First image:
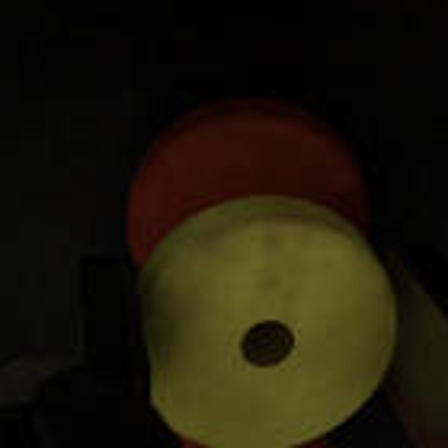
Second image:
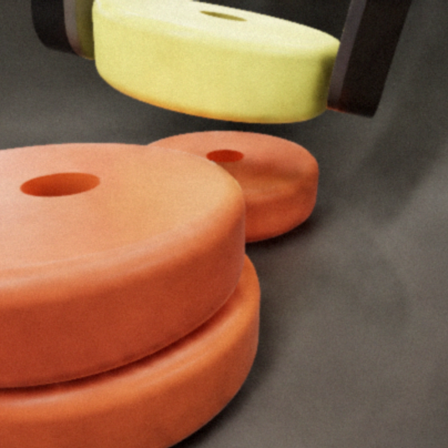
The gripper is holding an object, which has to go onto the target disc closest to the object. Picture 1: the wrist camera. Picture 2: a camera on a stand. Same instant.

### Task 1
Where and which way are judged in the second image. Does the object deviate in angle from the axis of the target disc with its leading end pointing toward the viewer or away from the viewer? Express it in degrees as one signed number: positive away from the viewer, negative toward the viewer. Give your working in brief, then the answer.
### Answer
If it were straight, the object would be seen about 80° from end-on
It's seen about 77° from end-on
Its rear end leans 80 - 77 = 3° toward the viewer, so its leading end points away from the viewer
So: 3
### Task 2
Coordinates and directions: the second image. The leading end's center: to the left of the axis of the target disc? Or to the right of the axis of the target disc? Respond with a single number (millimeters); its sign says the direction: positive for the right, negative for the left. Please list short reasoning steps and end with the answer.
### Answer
Leading end at x=217, y=87, target disc at x=225, y=153
Gap along the axis ≈ 13.2 mm
Pushed straight on, it lands at x=219, y=164
Its miss has a component of 6.7 px to the left
Scale that way ≈ 5.27 px/mm
Offset = 6.7 / 5.27 = 1.3 mm
So: -1.3
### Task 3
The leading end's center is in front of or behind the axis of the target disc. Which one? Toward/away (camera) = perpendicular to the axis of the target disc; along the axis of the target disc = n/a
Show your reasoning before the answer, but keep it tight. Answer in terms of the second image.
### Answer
The second image: leading end at x=217, y=87, target disc at x=225, y=153
The first image: leading end at x=255, y=310, target disc at x=249, y=230
Let g be the gap along the axis, d the offset away from the second image's camera, and s the offset to the right in the second image
s ≈ -1.3 mm
In the second image it looks 10.5 mm out along the axis: 0.95 g + 0.31 d = 10.5
In the first image it looks 11.5 mm out along the axis: 0.41 g - 0.9 d - 0.14 s = 11.5
Solving: g = 13.2 mm, d = -6.6 mm
So: In front
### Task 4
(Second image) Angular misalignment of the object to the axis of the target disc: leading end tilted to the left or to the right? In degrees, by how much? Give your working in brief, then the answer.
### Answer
Leading end at x=217, y=87
10 mm back along its center line: x=224, y=18
If it were straight, that would be at x=216, y=17
The difference has a component of 8.5 px to the right
At about 6.59 px/mm, that's 8.5 / 6.59 = 1.3 mm
Its rear end leans asin(1.3 / 10) = 7° that way, so its leading end points to the left
So: 7° left
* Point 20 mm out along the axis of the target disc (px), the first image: x=255, y=290
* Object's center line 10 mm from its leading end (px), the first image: x=268, y=345
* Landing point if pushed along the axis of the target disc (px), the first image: x=251, y=270
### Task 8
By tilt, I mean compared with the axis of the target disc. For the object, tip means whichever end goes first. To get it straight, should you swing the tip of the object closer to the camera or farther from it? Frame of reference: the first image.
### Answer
farther
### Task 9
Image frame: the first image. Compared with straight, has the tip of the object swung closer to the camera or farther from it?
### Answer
closer
